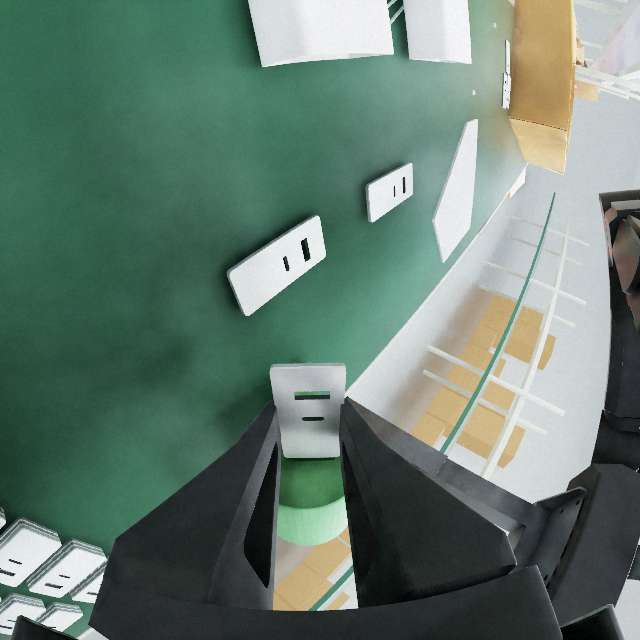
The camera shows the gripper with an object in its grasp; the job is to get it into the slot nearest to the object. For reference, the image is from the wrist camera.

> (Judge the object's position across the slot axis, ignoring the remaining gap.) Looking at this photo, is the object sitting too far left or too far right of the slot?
It's sitting too far right.
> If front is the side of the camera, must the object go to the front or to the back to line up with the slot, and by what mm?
To the back, 1.6 mm.
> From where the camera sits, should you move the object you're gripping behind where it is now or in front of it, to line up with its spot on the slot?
Behind
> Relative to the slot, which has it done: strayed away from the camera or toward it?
toward
